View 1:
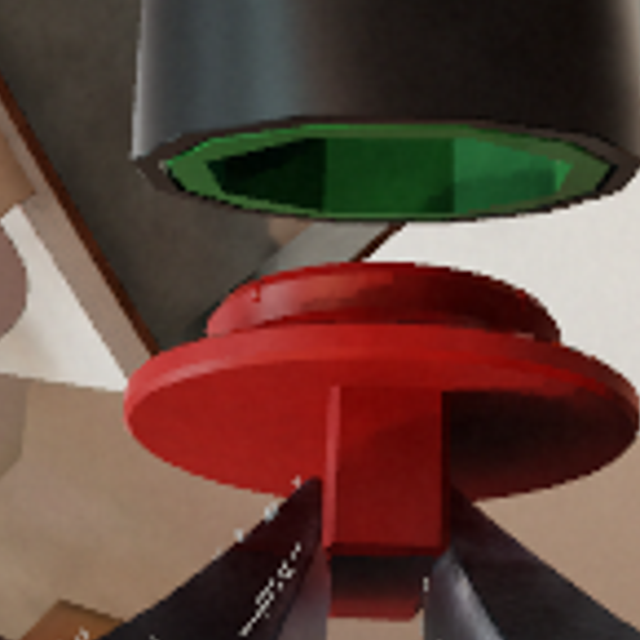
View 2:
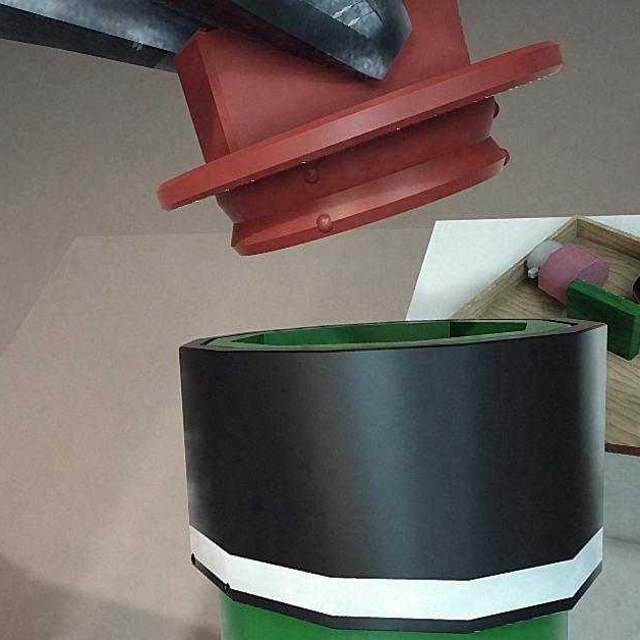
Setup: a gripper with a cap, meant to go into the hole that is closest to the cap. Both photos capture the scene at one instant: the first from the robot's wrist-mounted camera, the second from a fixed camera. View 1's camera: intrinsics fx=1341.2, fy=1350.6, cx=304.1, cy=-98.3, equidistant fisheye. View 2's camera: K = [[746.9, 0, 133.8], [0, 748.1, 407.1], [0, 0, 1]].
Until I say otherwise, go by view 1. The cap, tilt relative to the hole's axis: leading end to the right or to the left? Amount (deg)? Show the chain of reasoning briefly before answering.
Leading end at x=384, y=330
30 mm back along its center line: x=376, y=583
If it were straight, that would be at x=379, y=587
The difference has a component of 3.0 px to the left
At about 9.09 px/mm, that's 3.0 / 9.09 = 0.3 mm
Its back end leans asin(0.3 / 30) = 1° that way, so its leading end points to the right
Final answer: 1° right
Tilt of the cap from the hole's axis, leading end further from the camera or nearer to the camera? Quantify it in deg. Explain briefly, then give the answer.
If it were straight, the cap would be seen about 84° from end-on
It's seen about 68° from end-on
Its back end leans 84 - 68 = 16° nearer to the camera, so its leading end points further from the camera
Final answer: 16° further
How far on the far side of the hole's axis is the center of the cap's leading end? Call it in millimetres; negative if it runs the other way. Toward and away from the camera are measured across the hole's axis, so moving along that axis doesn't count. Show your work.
View 1: leading end at x=384, y=330, hole at x=388, y=181
View 2: leading end at x=362, y=213, hole at x=375, y=332
Let g be the gap along the axis, d the offset away from view 1's camera, and s the offset to the right in view 1
s ≈ -0.2 mm
In view 1 it looks 17.5 mm out along the axis: 0.98 g + 0.21 d = 17.5
In view 2 it looks -1.5 mm across the axis (right is positive): 0.83 d - 0.56 s = -1.5
Solving: g = 18.3 mm, d = -1.9 mm
Final answer: -1.9
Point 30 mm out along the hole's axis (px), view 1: x=384, y=431
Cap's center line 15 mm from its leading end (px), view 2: x=336, y=114
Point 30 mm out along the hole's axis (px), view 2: x=370, y=133
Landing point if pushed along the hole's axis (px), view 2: x=365, y=333
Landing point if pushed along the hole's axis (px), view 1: x=386, y=177
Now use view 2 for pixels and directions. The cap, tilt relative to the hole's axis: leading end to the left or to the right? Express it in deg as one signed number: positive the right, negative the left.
13
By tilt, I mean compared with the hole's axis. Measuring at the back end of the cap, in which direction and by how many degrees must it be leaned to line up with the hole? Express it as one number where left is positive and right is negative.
-13°
